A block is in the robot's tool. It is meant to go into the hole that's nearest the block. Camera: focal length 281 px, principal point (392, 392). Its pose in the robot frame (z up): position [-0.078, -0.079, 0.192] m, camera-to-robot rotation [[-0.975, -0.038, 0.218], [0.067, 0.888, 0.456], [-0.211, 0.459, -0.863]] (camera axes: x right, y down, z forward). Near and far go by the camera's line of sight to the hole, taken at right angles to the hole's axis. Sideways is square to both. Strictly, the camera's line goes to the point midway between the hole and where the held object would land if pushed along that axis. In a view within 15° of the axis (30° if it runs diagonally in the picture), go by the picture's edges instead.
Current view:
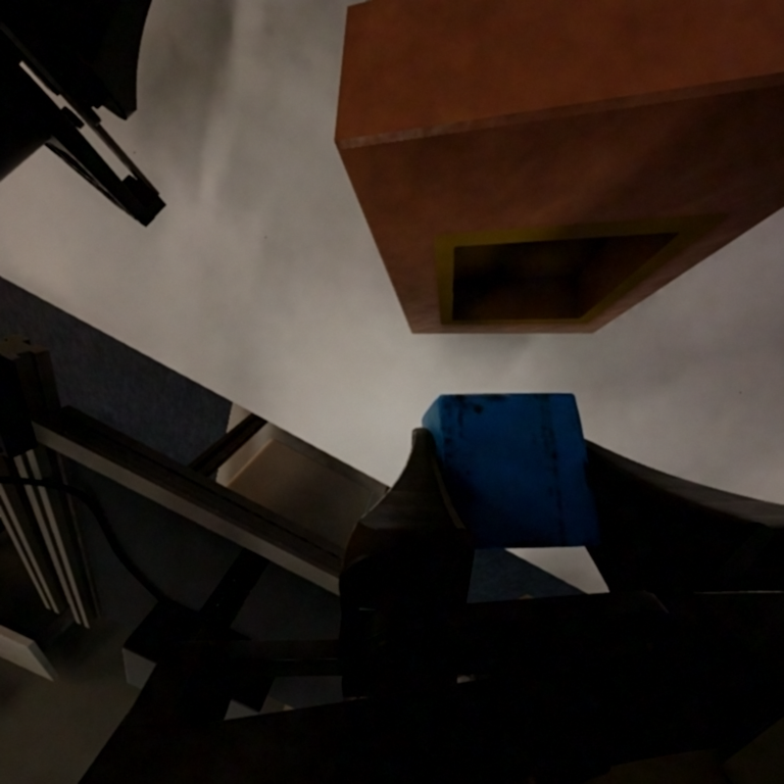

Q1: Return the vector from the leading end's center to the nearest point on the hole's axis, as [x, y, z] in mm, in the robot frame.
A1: [-11.6, -16.0, 23.1]
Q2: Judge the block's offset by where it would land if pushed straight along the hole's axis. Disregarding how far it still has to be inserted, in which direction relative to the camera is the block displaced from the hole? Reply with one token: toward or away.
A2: away
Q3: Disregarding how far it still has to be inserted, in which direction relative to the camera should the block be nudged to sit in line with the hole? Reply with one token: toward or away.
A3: toward
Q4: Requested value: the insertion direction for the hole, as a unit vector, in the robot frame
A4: [0.00, -0.82, -0.57]
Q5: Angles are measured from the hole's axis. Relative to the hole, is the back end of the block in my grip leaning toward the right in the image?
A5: Yes
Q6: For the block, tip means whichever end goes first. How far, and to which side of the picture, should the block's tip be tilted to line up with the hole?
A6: 7.4° to the right
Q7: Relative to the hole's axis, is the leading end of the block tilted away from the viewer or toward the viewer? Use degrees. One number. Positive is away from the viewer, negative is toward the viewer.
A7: 5.6
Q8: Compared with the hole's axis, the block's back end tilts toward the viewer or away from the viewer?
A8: Toward
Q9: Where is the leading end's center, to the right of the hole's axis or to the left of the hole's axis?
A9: Left
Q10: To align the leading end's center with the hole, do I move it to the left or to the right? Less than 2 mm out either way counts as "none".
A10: Right
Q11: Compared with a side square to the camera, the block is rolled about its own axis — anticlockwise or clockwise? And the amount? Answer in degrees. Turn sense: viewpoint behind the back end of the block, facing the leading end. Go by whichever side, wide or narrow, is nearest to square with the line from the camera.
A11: Clockwise, 19.8 degrees
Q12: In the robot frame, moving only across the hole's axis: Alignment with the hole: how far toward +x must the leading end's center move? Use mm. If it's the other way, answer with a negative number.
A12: -11.6
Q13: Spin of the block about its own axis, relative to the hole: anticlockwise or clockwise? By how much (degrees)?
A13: Clockwise, 12.5 degrees
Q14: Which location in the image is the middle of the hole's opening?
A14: (529, 290)
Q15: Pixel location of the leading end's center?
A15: (483, 406)
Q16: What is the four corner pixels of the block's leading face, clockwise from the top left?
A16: (438, 393), (576, 391), (513, 415), (421, 417)
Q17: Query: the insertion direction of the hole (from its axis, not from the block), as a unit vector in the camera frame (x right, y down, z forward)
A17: [0.06, -0.99, 0.12]
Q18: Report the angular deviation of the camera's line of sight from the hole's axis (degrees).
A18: 64.4 degrees
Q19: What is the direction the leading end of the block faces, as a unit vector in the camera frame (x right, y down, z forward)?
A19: [-0.02, -0.97, 0.25]
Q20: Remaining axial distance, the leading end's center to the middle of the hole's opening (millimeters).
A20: 39.2 mm
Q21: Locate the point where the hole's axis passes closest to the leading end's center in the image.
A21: (529, 401)
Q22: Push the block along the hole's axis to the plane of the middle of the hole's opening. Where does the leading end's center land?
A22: (486, 320)
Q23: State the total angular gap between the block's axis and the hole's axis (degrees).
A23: 9.2 degrees
